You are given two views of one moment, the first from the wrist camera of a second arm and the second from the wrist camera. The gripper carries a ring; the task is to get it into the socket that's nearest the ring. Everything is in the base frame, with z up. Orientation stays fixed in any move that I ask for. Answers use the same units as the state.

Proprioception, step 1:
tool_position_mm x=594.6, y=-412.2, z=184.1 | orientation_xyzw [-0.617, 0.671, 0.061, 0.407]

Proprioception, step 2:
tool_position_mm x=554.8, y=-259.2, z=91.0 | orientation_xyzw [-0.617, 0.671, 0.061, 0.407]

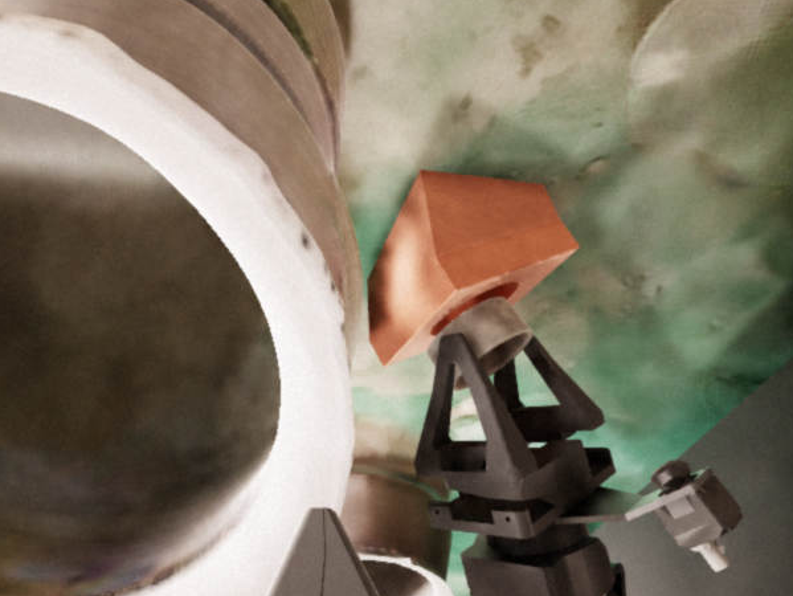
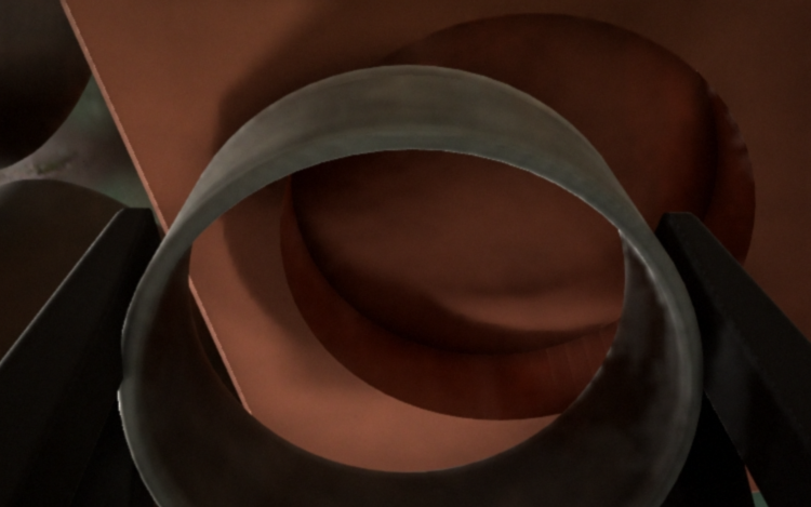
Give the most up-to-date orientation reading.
[-0.617, 0.671, 0.061, 0.407]
